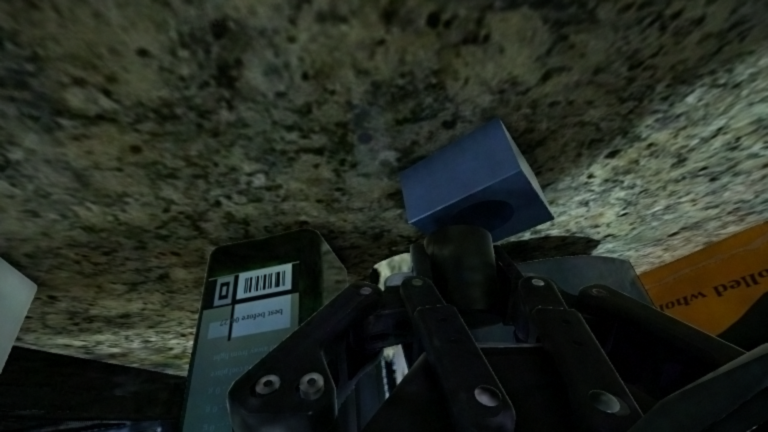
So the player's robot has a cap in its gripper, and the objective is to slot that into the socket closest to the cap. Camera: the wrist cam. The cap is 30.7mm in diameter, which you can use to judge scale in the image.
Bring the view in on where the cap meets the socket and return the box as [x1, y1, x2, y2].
[340, 130, 570, 360]
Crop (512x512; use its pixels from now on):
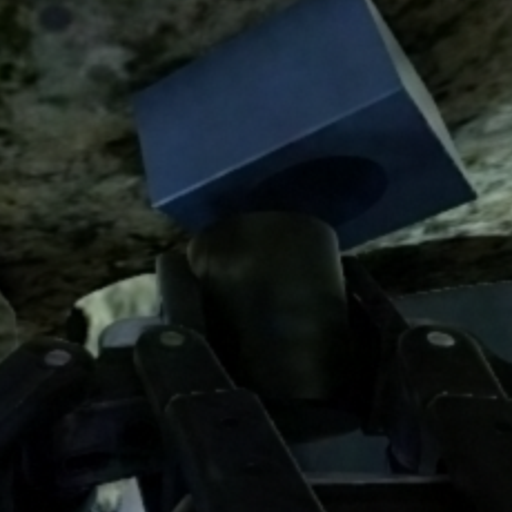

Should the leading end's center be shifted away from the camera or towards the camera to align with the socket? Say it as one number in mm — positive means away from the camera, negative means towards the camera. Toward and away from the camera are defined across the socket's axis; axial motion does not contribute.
-0.1

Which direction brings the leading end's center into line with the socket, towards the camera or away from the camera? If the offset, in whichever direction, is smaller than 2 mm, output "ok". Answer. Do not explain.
ok

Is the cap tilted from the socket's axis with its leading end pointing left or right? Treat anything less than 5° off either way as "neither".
right

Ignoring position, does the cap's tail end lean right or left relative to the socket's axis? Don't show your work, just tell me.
left

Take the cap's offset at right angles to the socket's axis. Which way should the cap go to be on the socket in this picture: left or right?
right

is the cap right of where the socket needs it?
no
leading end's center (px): (261, 247)
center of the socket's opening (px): (313, 199)
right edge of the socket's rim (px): (388, 178)
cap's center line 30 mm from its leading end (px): (276, 388)
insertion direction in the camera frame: [-0.12, -0.83, 0.54]
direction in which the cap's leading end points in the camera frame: [0.02, -0.86, 0.52]
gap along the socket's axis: 7.7 mm
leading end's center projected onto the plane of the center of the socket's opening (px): (252, 215)
